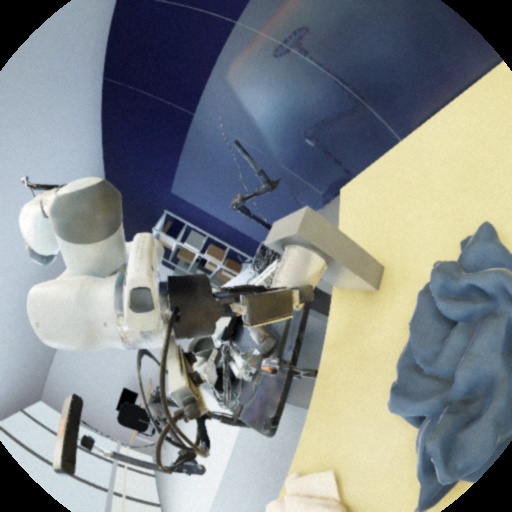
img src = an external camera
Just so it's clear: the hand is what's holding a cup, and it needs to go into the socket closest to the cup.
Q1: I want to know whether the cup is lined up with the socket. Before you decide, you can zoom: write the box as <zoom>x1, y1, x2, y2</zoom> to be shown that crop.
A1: <zoom>260, 200, 360, 300</zoom>
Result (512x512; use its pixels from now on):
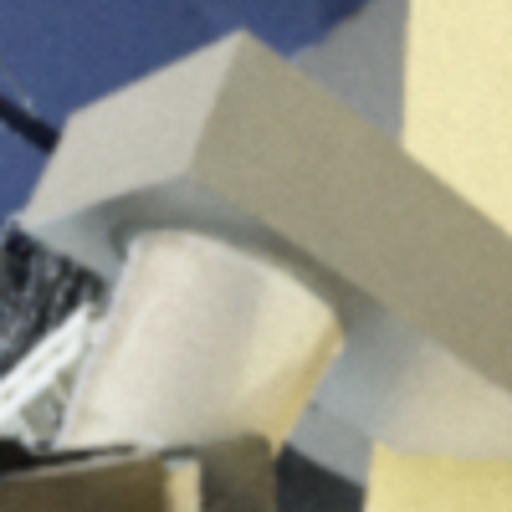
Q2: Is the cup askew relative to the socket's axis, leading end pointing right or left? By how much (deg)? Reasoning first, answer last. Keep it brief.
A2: Leading end at (237, 296)
30 mm back along its center line: (190, 389)
If it were straight, that would be at (198, 394)
The difference has a component of 8.8 px left
At about 3.66 px/mm, that's 8.8 / 3.66 = 2.4 mm
Its rear end leans asin(2.4 / 30) = 5° that way, so its leading end points right
Answer: 5° right
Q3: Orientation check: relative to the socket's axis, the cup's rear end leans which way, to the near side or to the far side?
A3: near side
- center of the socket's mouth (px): (228, 284)
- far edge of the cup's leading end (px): (221, 332)
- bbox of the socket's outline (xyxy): [120, 224, 337, 336]
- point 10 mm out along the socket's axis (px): (216, 314)
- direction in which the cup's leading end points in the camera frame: [0.49, -0.83, 0.27]
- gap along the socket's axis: 5.7 mm
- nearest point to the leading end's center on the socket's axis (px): (221, 301)
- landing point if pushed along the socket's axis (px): (244, 278)
